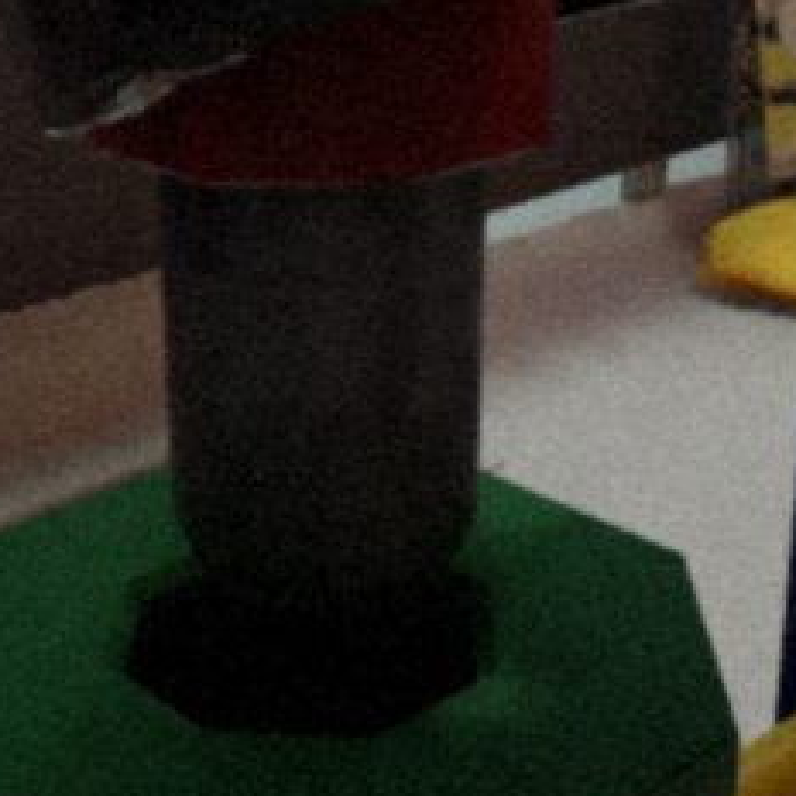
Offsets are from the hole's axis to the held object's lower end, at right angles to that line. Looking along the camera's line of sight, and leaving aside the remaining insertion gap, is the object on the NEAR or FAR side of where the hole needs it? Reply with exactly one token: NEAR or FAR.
FAR
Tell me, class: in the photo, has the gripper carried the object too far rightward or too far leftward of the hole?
It has carried it too far rightward.
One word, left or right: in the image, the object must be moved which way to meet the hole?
left
